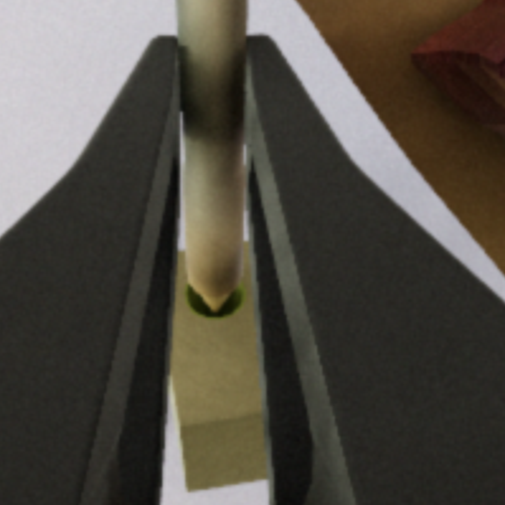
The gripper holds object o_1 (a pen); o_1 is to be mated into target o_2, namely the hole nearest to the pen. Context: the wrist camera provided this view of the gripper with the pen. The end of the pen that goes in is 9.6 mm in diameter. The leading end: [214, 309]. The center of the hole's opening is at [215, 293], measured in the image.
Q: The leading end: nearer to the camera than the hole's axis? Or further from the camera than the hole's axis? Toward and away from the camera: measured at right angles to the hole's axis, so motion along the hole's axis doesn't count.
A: Nearer
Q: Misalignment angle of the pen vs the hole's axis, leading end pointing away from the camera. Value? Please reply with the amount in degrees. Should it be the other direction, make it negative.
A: 1
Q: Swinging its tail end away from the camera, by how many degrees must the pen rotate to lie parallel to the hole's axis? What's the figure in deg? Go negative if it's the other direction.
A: 1
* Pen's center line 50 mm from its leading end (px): [213, 146]
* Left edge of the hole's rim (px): [186, 294]
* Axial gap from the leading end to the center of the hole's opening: 0.7 mm
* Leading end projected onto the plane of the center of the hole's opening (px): [214, 310]
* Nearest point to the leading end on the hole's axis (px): [215, 291]
